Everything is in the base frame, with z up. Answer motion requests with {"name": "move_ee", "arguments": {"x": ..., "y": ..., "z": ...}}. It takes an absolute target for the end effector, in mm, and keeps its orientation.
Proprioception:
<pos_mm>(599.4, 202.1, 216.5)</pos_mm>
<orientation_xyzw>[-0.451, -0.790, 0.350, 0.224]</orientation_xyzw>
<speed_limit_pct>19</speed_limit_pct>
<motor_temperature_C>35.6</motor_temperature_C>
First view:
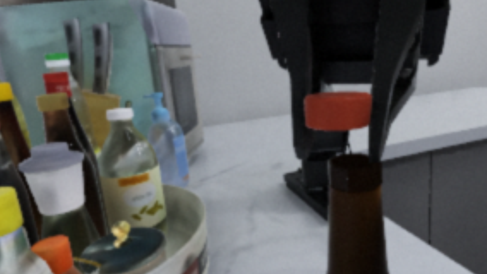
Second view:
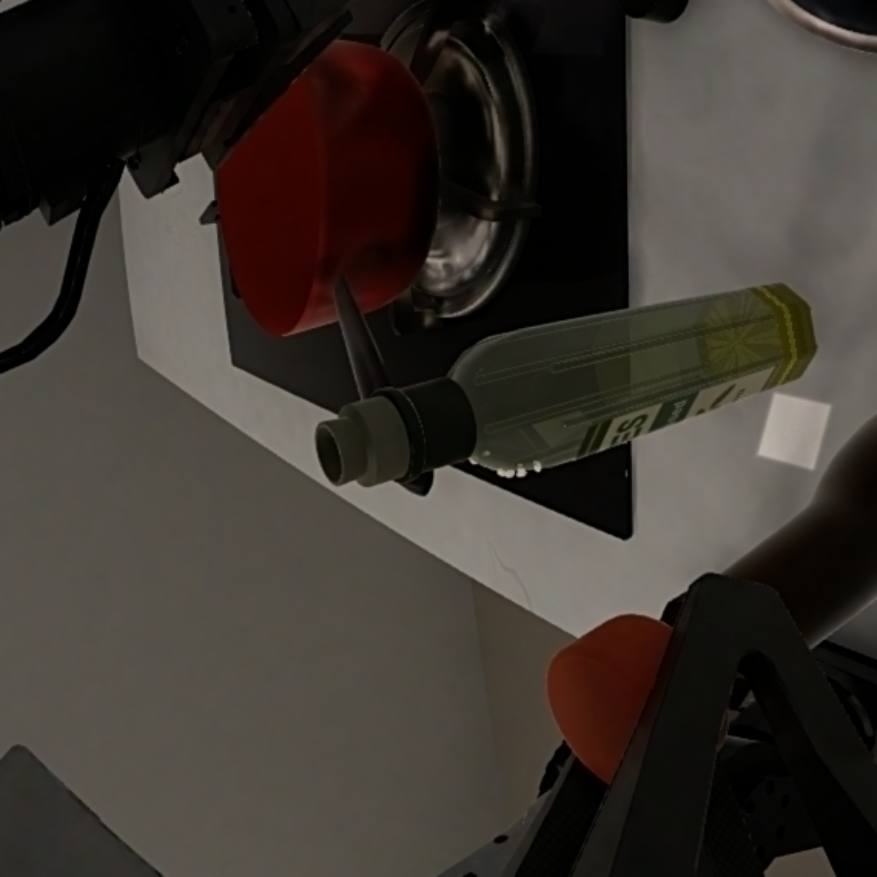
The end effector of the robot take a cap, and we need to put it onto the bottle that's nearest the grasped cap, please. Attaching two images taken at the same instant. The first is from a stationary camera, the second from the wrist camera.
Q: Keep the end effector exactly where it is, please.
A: {"name": "move_ee", "arguments": {"x": 599.4, "y": 202.1, "z": 216.5}}
